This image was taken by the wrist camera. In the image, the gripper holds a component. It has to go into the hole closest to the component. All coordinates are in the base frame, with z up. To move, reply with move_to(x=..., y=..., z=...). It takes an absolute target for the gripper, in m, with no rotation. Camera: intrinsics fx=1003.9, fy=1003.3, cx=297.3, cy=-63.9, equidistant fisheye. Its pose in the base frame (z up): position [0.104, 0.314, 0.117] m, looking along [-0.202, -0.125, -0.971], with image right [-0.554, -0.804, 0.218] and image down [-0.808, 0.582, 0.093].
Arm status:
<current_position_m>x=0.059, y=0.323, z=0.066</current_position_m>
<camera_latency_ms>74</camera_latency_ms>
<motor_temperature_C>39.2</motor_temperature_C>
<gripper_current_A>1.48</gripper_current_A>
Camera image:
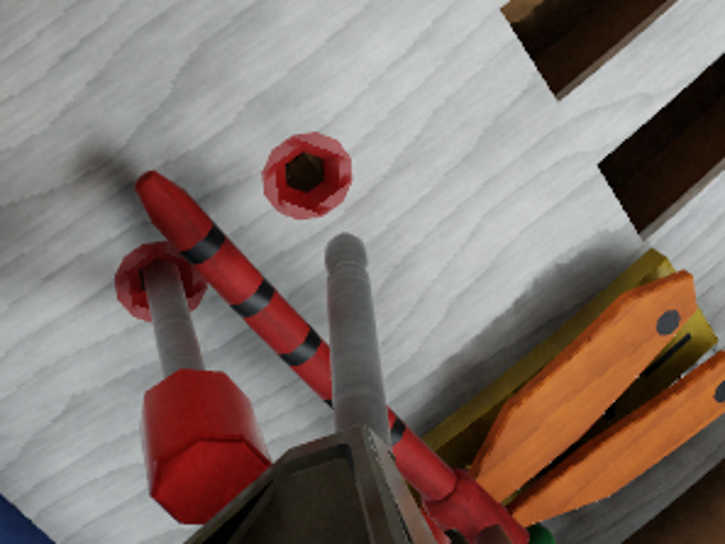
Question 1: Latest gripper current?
1.48 A
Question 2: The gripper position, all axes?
x=0.059, y=0.323, z=0.066
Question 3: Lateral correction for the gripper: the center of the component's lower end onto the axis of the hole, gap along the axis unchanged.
move_to(x=0.061, y=0.322, z=0.066)
